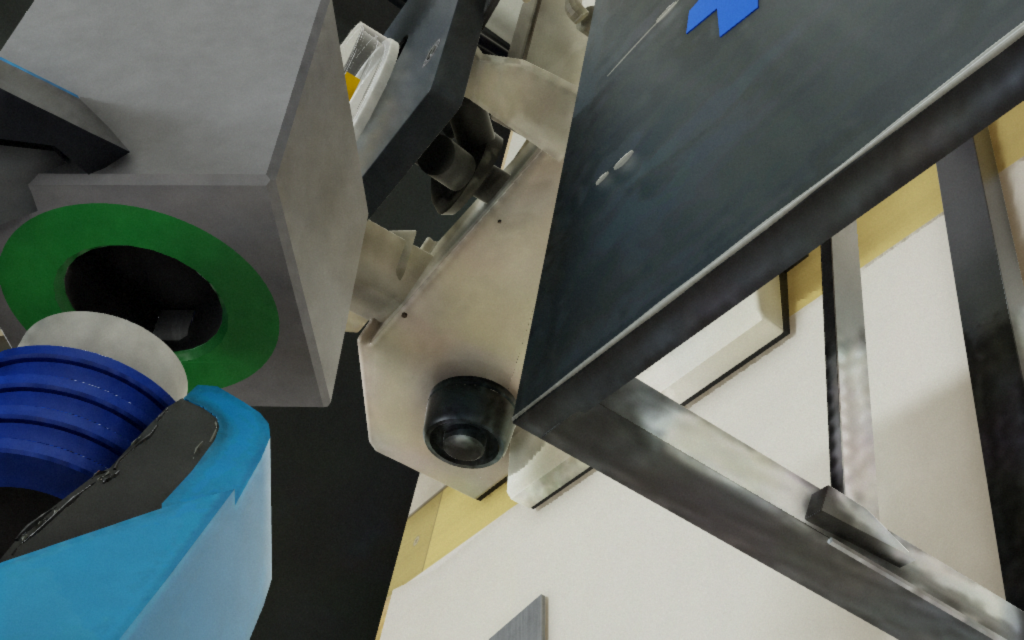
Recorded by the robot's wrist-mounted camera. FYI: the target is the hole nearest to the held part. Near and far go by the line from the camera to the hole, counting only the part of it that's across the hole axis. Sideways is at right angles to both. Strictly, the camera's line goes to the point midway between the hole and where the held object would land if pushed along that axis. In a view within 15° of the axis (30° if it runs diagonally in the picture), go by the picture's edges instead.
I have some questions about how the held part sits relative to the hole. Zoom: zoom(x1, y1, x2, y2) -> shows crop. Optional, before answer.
zoom(0, 120, 490, 610)
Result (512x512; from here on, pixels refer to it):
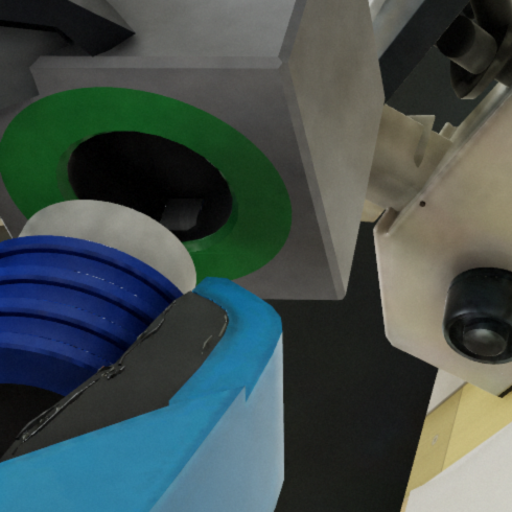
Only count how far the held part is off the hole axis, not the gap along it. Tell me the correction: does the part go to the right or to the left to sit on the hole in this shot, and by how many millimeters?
To the right, 2.1 millimeters
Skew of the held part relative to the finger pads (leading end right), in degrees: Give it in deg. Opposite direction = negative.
-1
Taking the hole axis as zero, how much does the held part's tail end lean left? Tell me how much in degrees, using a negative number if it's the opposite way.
3
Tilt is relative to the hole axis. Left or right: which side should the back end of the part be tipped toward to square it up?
Right
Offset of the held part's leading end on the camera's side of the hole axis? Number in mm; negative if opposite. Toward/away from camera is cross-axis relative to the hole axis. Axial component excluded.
4.1
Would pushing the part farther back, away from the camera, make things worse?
No
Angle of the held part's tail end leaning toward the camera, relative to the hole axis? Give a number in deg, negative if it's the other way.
5
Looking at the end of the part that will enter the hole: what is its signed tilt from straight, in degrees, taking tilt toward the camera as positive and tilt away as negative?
-5°
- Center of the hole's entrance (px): [147, 194]
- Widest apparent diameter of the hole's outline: 179 px
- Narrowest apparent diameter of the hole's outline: 109 px
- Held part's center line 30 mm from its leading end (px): [53, 386]
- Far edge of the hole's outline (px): [129, 243]
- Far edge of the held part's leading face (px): [91, 311]
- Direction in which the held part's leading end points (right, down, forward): [0.03, -0.67, 0.74]
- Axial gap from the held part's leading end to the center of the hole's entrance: 21.3 mm
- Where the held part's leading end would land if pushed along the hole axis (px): [141, 179]
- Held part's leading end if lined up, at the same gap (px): [117, 276]
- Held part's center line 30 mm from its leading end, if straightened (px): [58, 396]
